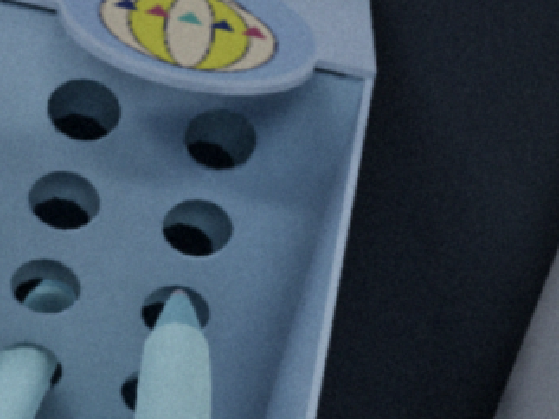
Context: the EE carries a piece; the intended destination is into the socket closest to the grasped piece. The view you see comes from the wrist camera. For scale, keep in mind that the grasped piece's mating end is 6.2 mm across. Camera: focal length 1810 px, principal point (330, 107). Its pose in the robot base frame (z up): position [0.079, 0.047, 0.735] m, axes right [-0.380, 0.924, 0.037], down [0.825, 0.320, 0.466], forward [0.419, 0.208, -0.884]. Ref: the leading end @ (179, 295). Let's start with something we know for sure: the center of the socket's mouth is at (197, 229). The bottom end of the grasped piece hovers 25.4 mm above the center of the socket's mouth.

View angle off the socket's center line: 32°
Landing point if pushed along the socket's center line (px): (185, 208)

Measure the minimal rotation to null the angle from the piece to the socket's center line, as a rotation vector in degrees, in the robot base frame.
[1, 0, 0]

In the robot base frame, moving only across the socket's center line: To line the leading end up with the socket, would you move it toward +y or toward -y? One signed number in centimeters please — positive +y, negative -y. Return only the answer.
0.33

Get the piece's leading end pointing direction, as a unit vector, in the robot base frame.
[-0.01, -0.01, -1.00]

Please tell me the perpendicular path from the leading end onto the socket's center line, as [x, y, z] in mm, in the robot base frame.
[3.1, 3.3, 0.0]

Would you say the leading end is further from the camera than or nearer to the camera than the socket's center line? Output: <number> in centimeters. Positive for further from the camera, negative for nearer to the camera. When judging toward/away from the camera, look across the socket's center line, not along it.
-0.39

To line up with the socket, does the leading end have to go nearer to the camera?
No
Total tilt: 1°
